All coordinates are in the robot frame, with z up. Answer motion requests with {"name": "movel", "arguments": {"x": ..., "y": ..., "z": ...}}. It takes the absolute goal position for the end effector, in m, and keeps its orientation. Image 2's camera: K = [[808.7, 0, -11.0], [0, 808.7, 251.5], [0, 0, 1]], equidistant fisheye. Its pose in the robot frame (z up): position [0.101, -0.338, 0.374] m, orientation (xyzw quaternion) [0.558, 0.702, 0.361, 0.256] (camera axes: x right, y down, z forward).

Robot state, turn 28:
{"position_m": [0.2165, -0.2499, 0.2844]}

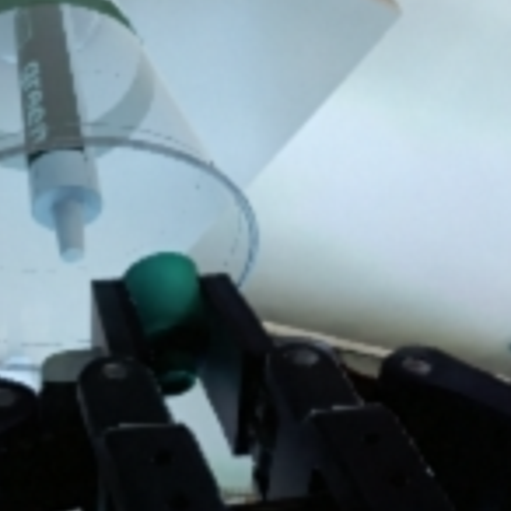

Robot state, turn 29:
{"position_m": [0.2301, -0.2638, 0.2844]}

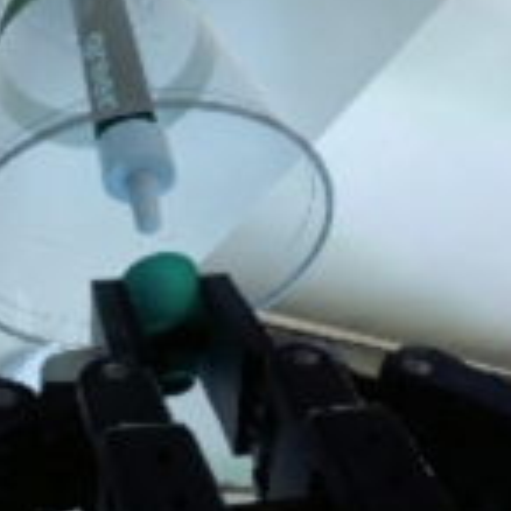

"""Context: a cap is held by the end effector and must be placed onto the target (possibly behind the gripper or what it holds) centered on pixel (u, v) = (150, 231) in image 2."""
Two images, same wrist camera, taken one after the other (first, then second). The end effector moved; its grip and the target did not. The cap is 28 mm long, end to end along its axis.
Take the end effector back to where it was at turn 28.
{"name": "movel", "arguments": {"x": 0.2165, "y": -0.2499, "z": 0.2844}}
